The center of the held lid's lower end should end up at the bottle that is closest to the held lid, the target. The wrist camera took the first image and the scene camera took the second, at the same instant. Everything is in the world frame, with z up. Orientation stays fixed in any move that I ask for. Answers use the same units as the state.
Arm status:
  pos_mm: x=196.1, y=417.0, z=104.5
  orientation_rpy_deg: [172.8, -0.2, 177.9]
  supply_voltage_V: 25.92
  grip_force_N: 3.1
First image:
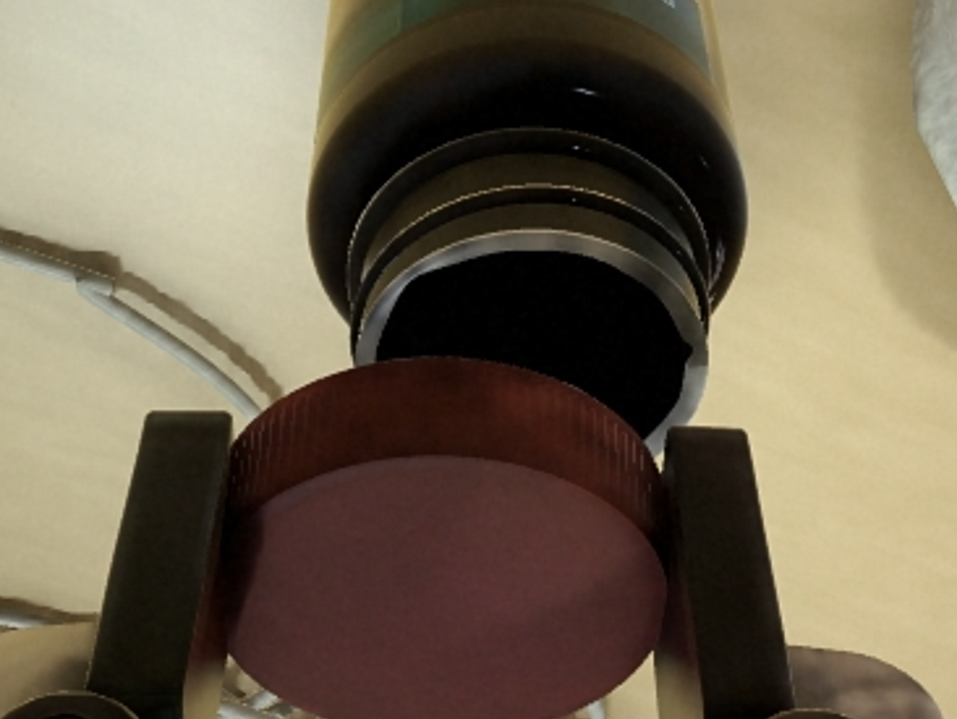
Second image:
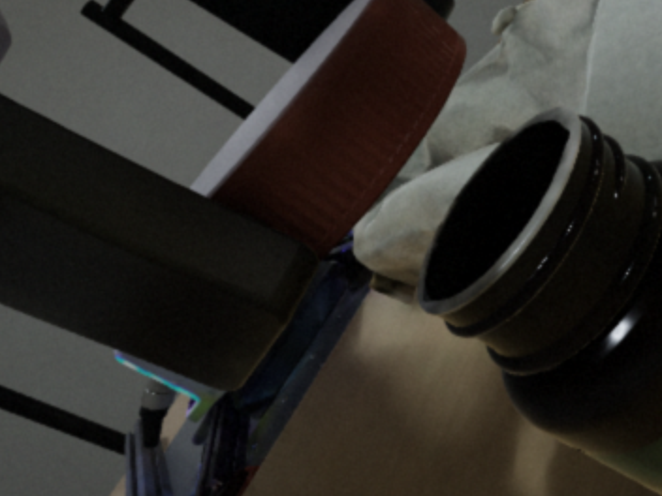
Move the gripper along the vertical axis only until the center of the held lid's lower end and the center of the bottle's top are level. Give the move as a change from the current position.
x=0.0, y=0.0, z=-19.3

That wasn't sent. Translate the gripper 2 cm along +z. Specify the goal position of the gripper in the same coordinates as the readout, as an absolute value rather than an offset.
x=196.1, y=417.0, z=124.5
